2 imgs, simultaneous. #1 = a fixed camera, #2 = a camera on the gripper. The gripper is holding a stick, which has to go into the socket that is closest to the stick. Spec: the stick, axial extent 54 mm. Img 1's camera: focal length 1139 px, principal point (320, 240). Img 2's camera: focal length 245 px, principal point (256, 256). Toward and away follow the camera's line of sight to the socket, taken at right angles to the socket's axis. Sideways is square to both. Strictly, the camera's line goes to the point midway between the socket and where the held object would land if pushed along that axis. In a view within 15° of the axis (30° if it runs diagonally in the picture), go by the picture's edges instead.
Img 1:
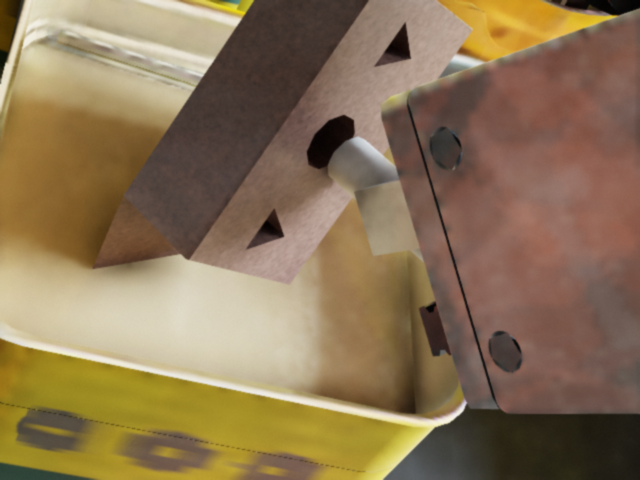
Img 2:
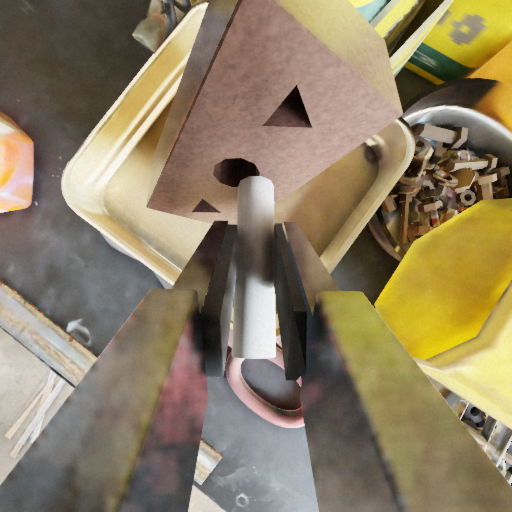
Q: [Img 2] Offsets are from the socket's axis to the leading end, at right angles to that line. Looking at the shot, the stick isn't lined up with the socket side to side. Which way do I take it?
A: Left
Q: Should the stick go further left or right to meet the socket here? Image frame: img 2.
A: left
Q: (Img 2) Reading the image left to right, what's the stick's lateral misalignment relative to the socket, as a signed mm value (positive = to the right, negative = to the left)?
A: +6.5 mm
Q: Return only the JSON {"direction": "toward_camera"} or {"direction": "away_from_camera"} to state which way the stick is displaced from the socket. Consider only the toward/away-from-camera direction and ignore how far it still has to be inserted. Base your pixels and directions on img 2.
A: {"direction": "away_from_camera"}
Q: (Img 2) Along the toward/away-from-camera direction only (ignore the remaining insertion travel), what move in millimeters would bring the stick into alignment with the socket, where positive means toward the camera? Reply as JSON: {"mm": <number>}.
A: {"mm": 5.8}
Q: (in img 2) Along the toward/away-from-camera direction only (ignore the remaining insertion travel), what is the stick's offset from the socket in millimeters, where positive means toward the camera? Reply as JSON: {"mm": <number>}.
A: {"mm": -5.8}
